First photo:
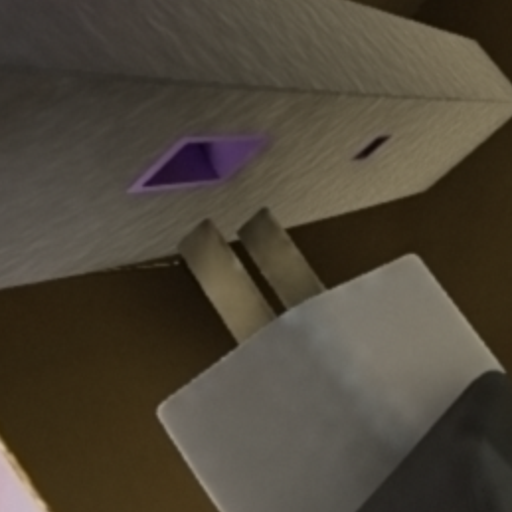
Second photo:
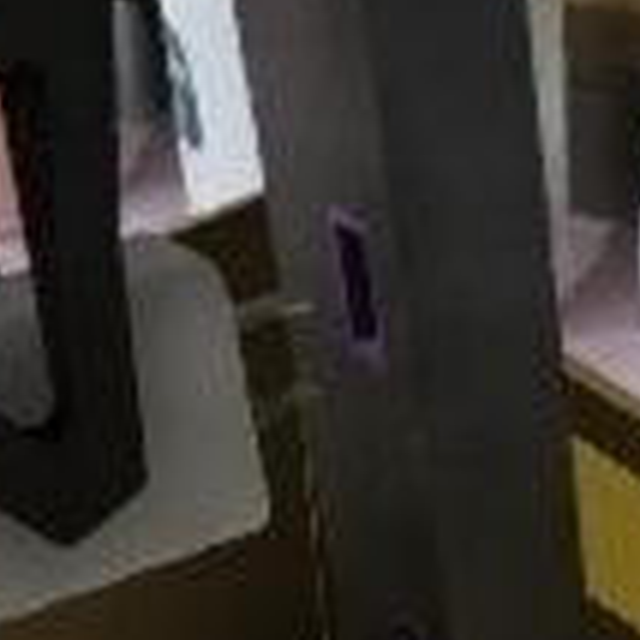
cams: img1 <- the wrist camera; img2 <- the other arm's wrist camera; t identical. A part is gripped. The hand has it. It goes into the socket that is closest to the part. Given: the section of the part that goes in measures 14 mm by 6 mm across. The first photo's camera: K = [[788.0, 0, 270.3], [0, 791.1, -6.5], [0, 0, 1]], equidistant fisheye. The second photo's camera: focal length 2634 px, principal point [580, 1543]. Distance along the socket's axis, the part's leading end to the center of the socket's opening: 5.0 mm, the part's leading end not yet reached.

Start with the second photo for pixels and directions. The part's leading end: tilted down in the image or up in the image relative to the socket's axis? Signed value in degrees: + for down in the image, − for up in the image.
0
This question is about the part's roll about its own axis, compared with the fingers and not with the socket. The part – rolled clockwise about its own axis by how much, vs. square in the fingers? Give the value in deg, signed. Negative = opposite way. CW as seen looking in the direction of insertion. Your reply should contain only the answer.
-6
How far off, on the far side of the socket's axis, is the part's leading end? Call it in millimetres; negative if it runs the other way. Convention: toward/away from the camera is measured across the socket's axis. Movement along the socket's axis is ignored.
9.5
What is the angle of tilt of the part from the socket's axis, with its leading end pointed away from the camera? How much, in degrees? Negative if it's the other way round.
1
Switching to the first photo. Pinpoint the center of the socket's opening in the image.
[205, 162]
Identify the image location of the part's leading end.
[223, 224]
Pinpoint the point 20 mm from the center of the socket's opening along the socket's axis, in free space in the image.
[301, 305]
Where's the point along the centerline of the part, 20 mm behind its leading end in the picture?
[312, 355]
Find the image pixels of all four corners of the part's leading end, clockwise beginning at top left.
[174, 245], [204, 217], [268, 205], [239, 230]
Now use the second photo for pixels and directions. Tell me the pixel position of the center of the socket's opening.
[358, 292]
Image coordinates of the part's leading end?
[310, 345]
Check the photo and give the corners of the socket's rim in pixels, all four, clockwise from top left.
[334, 220], [364, 236], [383, 363], [353, 345]
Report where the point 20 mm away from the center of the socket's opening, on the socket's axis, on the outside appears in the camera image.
[226, 337]
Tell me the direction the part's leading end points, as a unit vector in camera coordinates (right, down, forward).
[0.84, -0.44, 0.33]
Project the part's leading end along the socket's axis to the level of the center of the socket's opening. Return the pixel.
[342, 334]
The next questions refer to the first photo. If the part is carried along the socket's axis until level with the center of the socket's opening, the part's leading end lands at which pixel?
[202, 193]
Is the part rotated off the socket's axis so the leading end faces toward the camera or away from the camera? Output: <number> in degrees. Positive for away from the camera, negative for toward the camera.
1
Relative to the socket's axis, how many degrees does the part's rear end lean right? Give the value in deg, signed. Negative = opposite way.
0
